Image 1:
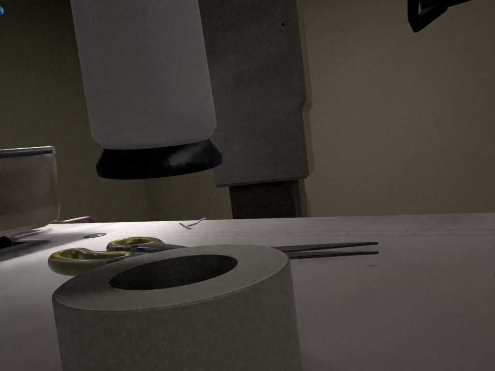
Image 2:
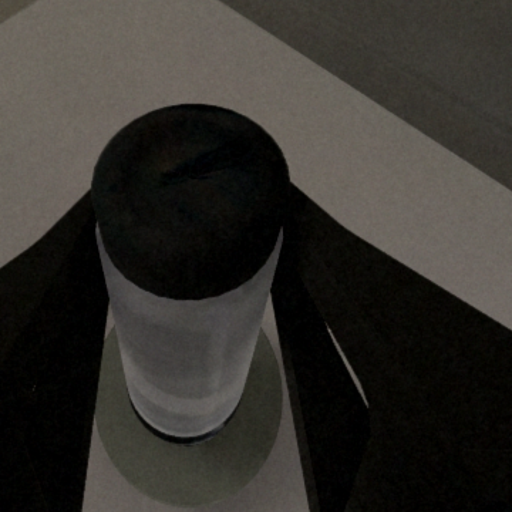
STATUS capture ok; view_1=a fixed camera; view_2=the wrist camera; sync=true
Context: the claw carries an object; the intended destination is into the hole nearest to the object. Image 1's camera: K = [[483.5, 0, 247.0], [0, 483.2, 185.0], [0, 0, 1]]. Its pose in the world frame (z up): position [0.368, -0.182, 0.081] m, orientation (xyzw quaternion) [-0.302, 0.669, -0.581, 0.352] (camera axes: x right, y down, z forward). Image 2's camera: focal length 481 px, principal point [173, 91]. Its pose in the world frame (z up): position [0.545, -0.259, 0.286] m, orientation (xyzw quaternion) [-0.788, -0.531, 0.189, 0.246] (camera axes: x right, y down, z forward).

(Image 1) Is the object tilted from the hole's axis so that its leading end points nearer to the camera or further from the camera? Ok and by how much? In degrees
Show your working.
Leading end at [161, 166]
50 mm back along its center line: [144, 17]
If it were straight, that would be at [141, 22]
The difference has a component of 5.8 px nearer to the camera
At about 0.84 px/mm, that's 5.8 / 0.84 = 6.9 mm
Its upper end leans asin(6.9 / 50) = 8° that way, so its leading end points further from the camera
So: 8° further

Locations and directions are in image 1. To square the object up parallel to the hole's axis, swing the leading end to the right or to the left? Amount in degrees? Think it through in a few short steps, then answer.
Leading end at [161, 166]
50 mm back along its center line: [144, 17]
If it were straight, that would be at [141, 22]
The difference has a component of 3.5 px to the right
At about 3.02 px/mm, that's 3.5 / 3.02 = 1.2 mm
Its upper end leans asin(1.2 / 50) = 1° that way, so its leading end points to the left
So: 1° right
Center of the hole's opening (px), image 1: [174, 270]
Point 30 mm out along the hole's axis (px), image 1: [163, 187]
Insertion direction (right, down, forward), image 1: [0.12, 0.99, 0.08]
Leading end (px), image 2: [185, 374]
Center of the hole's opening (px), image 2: [187, 383]
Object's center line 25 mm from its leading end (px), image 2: [182, 354]
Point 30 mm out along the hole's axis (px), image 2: [185, 375]
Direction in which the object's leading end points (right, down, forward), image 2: [0.05, 0.70, 0.72]
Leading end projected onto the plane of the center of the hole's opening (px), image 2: [186, 384]
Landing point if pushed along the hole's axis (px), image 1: [175, 270]
